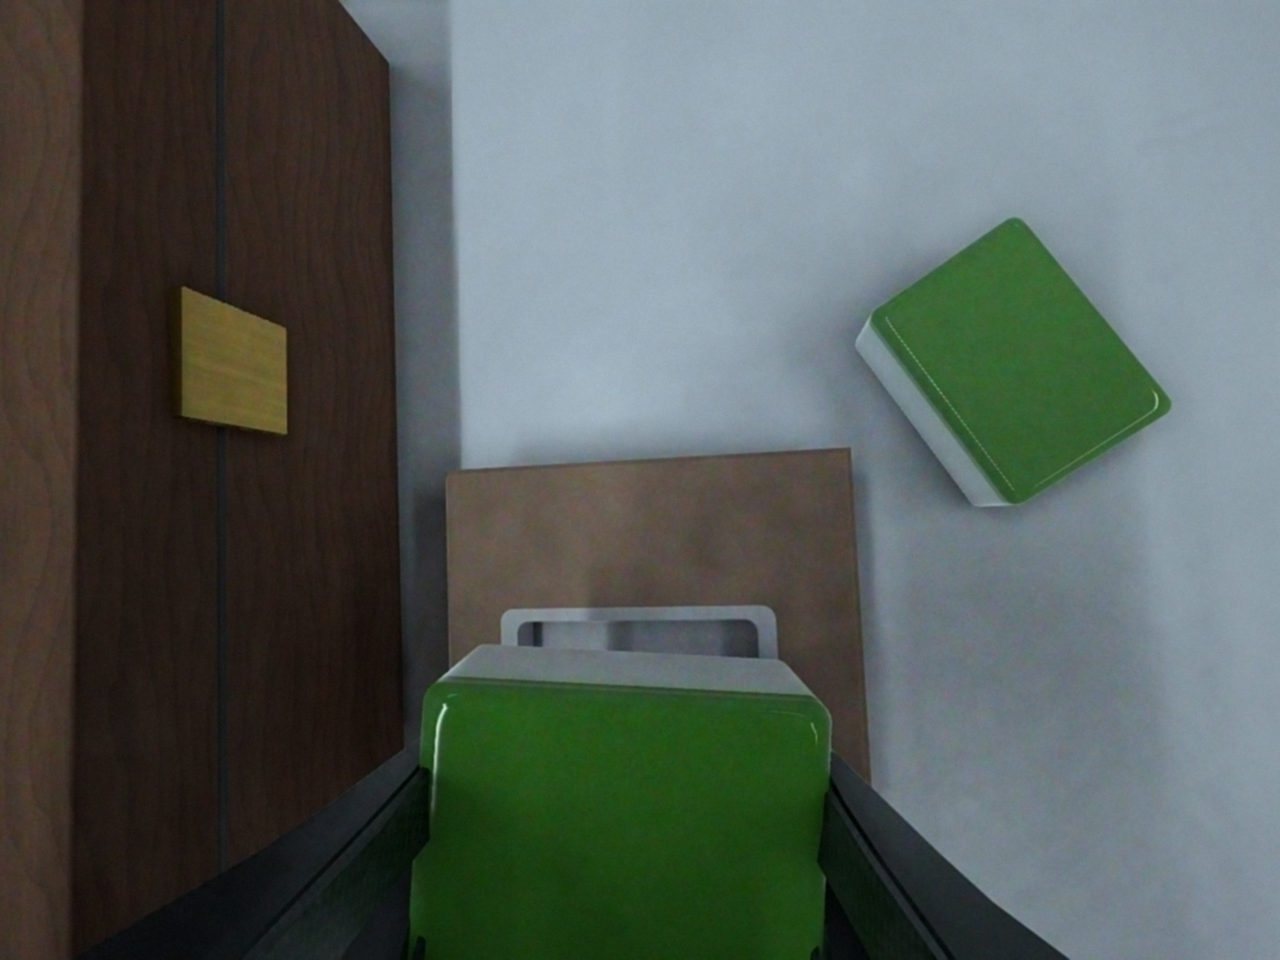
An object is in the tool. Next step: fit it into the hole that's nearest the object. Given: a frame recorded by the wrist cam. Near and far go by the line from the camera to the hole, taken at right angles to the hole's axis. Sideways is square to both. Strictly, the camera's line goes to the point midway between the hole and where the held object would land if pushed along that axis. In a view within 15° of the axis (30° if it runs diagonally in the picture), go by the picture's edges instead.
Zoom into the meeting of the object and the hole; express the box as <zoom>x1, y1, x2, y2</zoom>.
<zoom>360, 350, 970, 960</zoom>
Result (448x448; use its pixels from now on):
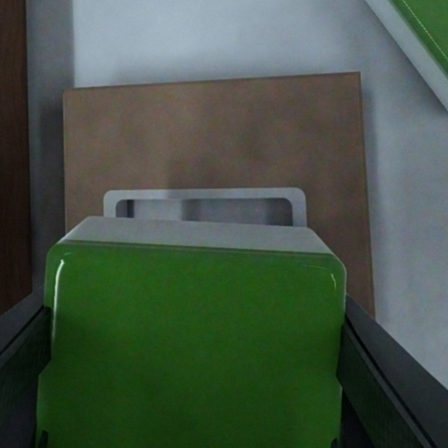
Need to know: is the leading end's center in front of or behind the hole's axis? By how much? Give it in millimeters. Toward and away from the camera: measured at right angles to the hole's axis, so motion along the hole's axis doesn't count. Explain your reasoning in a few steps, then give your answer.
Leading end at [194, 303], hole at [202, 265]
Gap along the axis ≈ 32.9 mm
Pushed straight in, it lands at [217, 260]
Its miss has a component of 11.9 px toward the viewer
Scale that way ≈ 3.34 px/mm
Offset = 11.9 / 3.34 = 3.6 mm
Final answer: 3.6 mm in front
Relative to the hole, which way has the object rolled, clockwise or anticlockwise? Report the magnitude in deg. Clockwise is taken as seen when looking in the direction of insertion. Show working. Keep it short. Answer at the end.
Across its leading end, its midline runs from [80, 297] to [309, 309]
Matched to the hole, that would run from [80, 308] to [309, 298]
So it's rolled about 5° clockwise
Final answer: 5° clockwise
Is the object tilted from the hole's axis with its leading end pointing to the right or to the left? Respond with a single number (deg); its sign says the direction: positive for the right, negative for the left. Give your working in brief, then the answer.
Leading end at [194, 303]
20 mm back along its center line: [192, 348]
If it were straight, that would be at [172, 345]
The difference has a component of 18.3 px to the right
At about 5.66 px/mm, that's 18.3 / 5.66 = 3.2 mm
Its back end leans asin(3.2 / 20) = 9° that way, so its leading end points to the left
Final answer: -9
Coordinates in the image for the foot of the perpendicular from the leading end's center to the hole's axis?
[175, 309]
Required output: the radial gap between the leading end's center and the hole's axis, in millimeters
4.7
